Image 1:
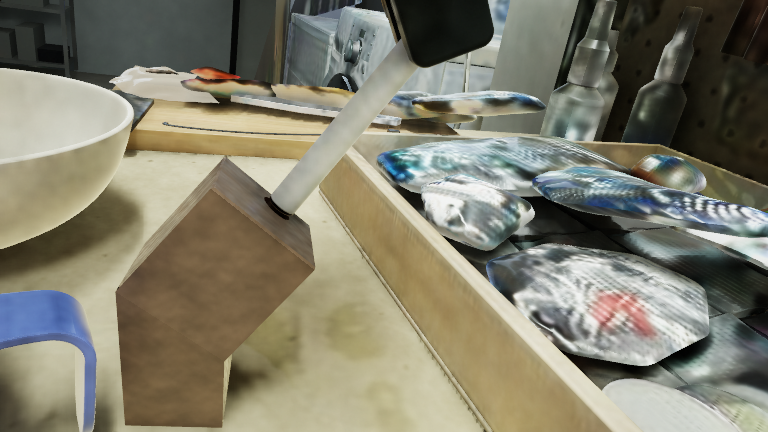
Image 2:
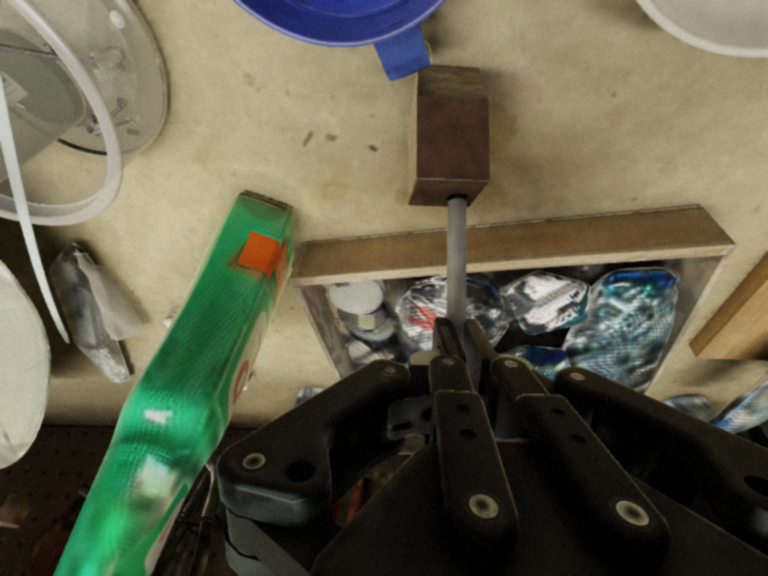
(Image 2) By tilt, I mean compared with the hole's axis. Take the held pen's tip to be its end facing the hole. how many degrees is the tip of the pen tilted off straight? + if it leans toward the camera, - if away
-4°
